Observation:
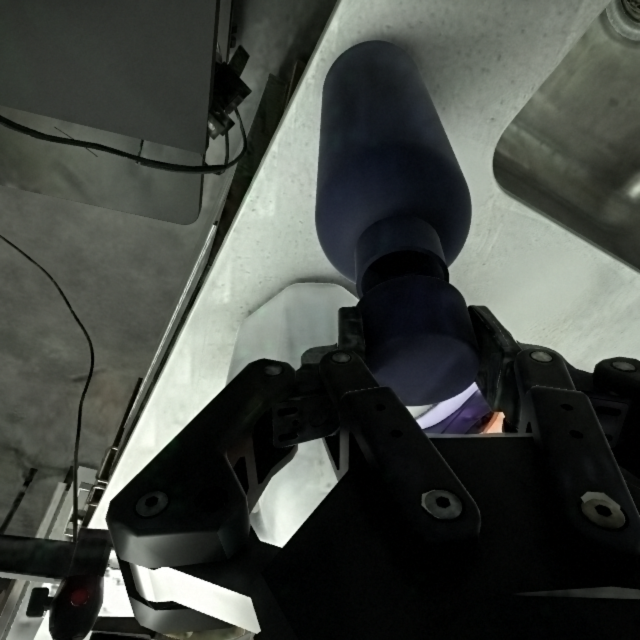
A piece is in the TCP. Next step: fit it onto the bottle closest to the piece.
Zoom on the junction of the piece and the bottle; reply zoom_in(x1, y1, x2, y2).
zoom_in(310, 160, 510, 360)
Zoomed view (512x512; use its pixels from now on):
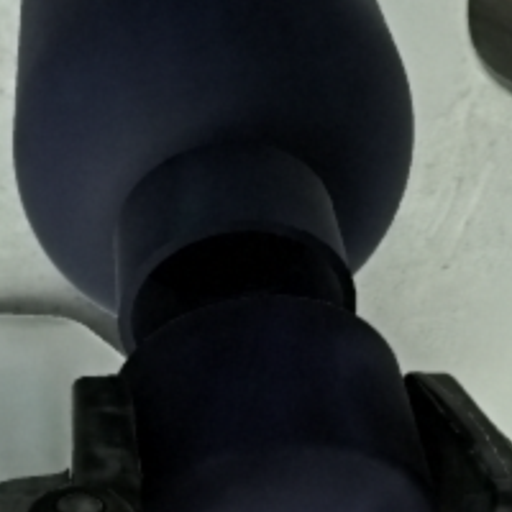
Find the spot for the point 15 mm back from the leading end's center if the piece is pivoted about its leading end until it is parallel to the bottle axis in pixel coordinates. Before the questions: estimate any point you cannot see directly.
(264, 473)
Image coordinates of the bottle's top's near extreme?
(220, 221)
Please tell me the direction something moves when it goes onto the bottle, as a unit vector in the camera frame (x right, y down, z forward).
[0.02, -0.70, 0.72]
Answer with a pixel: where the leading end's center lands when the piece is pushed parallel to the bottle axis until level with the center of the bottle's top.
(242, 336)
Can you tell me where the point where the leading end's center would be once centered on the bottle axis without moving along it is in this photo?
(246, 379)
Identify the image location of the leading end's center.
(252, 398)
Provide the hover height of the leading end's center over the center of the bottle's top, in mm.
14 mm
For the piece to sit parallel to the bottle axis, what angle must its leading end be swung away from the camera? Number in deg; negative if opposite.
3
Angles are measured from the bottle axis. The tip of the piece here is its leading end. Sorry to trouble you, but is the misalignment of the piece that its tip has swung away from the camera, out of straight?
No
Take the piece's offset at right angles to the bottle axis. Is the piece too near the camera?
No
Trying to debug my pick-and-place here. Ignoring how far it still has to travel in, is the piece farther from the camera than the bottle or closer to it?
Farther
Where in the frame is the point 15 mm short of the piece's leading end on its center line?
(265, 477)
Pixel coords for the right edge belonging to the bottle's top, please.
(358, 296)
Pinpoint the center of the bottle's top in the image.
(236, 317)
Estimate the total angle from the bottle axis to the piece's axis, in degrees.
3 degrees
